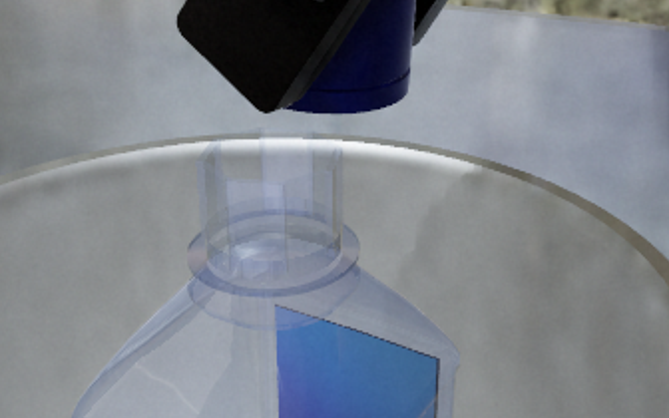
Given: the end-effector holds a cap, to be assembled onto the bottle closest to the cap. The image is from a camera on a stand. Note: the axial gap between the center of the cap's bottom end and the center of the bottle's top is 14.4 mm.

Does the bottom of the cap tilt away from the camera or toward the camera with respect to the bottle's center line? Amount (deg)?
Away, 1°

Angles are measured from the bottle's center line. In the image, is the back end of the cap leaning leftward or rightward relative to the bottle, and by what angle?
Rightward, 3°

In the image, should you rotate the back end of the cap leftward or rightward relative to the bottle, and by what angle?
Leftward, 3°

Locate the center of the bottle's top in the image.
x=271, y=153

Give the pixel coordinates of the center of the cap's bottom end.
x=321, y=78

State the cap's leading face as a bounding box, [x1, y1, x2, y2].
[229, 48, 408, 114]

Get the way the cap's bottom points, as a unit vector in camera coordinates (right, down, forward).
[-0.15, 0.89, 0.42]

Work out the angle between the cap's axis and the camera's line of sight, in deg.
68°

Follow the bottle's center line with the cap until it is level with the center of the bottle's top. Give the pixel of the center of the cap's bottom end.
x=321, y=151
